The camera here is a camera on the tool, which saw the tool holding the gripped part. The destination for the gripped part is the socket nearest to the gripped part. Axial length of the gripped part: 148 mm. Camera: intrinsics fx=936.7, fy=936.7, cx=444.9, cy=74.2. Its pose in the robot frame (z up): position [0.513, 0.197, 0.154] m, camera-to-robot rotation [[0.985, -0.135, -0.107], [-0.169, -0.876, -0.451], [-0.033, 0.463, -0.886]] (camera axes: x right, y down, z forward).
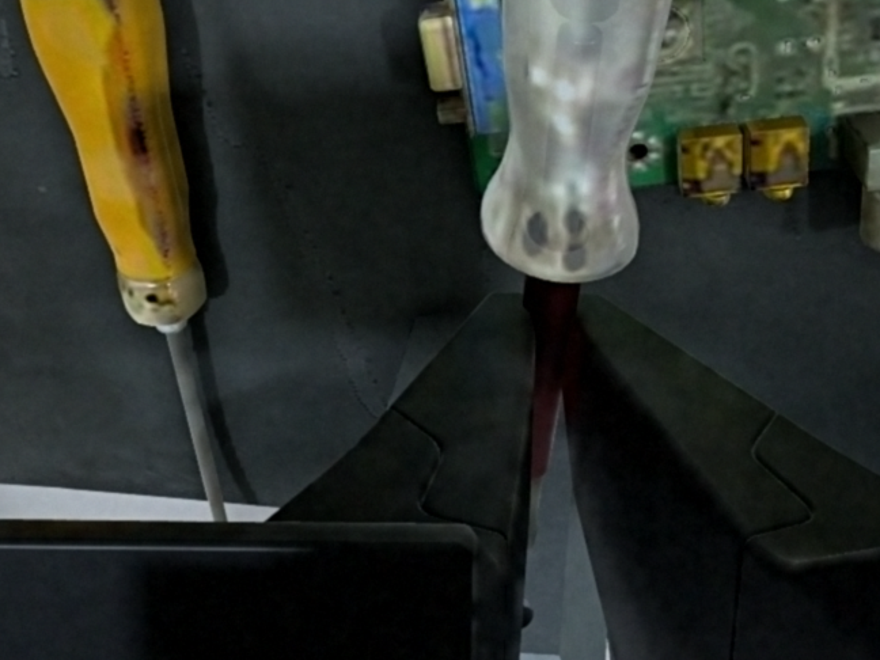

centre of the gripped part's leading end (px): (520, 551)
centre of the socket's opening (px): (513, 613)
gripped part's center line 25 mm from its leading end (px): (532, 459)
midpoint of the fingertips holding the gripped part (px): (533, 337)
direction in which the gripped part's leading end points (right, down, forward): [-0.01, 0.78, 0.62]
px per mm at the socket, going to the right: 6.7
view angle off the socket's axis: 34 degrees
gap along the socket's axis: 13.6 mm
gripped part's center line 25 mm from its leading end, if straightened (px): (487, 428)

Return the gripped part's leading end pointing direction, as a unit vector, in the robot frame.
[-0.18, -0.96, -0.19]

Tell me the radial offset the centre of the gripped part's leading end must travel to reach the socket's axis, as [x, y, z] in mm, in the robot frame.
[-3.4, -0.1, 0.0]

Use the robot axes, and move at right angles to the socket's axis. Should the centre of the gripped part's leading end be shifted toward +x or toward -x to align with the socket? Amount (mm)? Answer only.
3.4 mm -x

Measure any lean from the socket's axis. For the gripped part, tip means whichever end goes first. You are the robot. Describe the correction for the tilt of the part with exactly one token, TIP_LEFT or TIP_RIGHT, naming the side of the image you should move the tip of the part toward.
TIP_RIGHT

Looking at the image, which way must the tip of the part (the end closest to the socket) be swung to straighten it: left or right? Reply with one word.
right

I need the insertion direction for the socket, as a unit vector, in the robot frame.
[0.04, -1.00, 0.00]

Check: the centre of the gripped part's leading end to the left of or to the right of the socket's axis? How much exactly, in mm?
3.4 mm right

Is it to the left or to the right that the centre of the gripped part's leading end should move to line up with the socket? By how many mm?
3.4 mm left

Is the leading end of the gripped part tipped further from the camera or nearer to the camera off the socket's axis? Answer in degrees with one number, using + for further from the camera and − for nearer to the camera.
14

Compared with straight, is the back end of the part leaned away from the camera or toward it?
Toward the camera
